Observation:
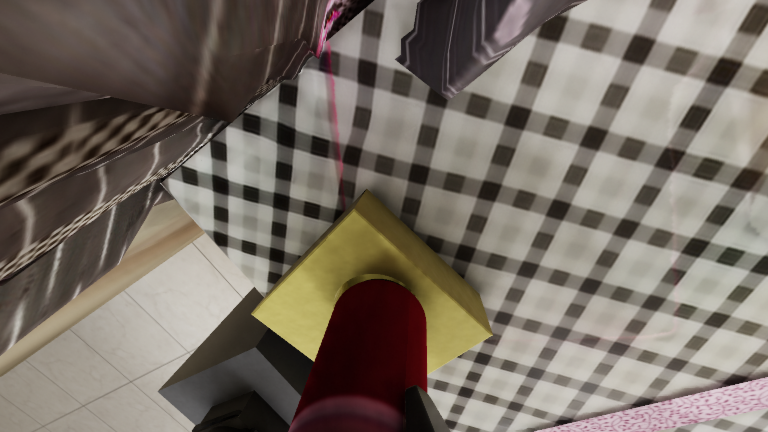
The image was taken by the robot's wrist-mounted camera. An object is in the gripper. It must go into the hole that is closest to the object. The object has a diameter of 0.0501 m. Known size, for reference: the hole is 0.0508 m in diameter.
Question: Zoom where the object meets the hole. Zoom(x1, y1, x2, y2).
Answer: zoom(260, 152, 540, 432)
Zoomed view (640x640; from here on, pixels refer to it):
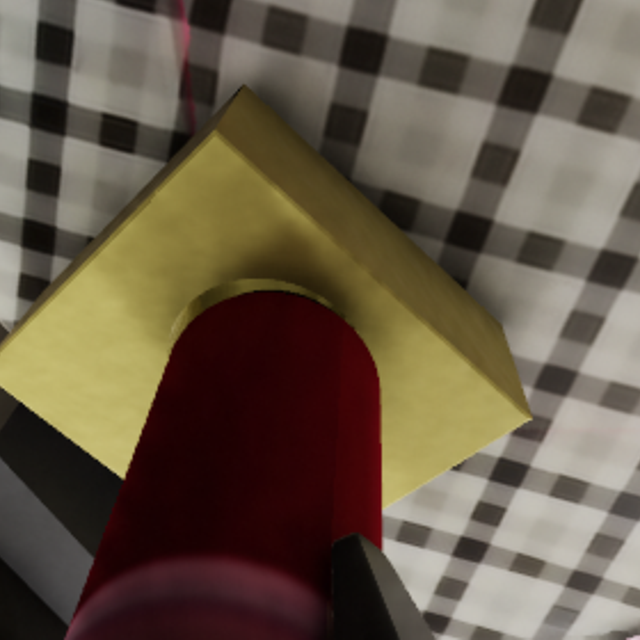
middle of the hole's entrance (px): [266, 364]
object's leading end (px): [274, 371]
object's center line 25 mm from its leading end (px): [262, 441]
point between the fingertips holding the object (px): [219, 599]
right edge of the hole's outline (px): [365, 385]
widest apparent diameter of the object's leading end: 183 px
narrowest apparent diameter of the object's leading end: 161 px
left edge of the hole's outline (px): [168, 344]
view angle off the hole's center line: 41°
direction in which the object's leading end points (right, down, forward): [0.09, -0.22, 0.97]
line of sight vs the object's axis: 33°
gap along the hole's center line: 4 mm
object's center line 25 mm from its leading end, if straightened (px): [259, 455]
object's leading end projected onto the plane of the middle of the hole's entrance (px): [277, 359]

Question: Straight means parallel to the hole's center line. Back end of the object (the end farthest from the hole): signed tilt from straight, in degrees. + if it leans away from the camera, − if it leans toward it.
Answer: -8°

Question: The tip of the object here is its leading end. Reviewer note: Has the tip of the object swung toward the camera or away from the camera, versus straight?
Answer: The tip has swung 8° away from the camera.

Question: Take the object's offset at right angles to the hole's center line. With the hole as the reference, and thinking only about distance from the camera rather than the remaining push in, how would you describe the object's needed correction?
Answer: Further from the camera

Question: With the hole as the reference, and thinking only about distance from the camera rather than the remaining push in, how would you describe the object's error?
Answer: Closer to the camera than the target

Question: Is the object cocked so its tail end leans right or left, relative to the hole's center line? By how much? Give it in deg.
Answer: 0°
